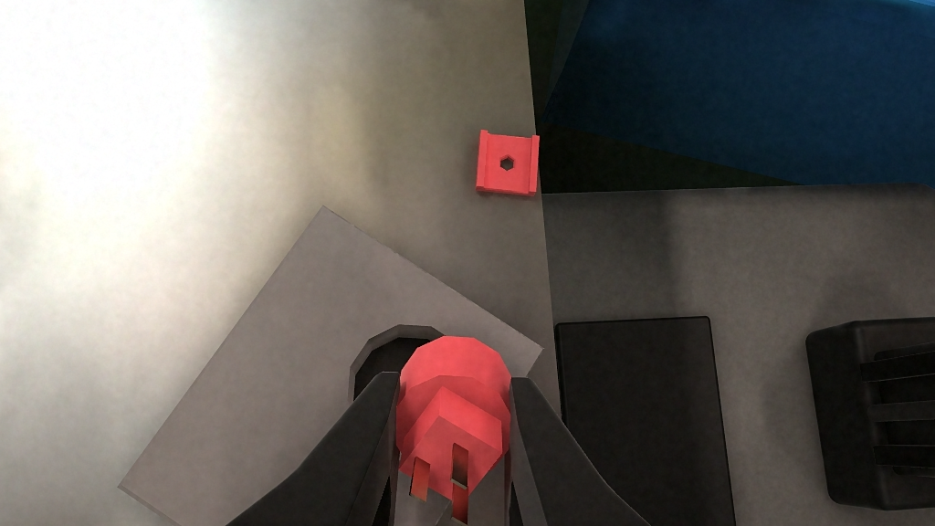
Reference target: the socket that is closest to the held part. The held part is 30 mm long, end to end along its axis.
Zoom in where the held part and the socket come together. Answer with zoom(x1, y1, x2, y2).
zoom(330, 180, 660, 510)
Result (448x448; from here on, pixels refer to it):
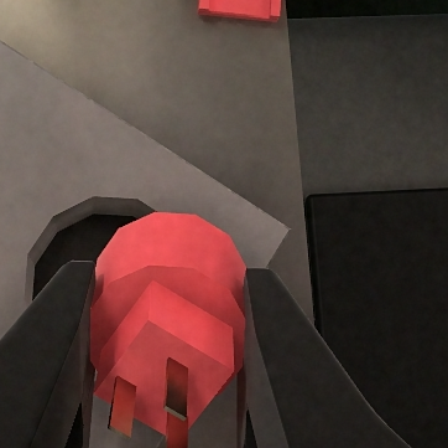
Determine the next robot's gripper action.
Tilt the held part's upper end 5° right and 32° up in the image, pivoting on its lower end. Shift the held part 6.8 mm left. Then guide it straight in.
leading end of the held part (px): (171, 277)
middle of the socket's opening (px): (110, 281)
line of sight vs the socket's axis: 4°
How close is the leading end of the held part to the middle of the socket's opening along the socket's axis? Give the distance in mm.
Unclear when looking along the axis: about 4 to 19 mm. A side view would settle it.
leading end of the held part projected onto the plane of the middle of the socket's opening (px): (163, 284)
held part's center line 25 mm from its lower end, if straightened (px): (190, 257)
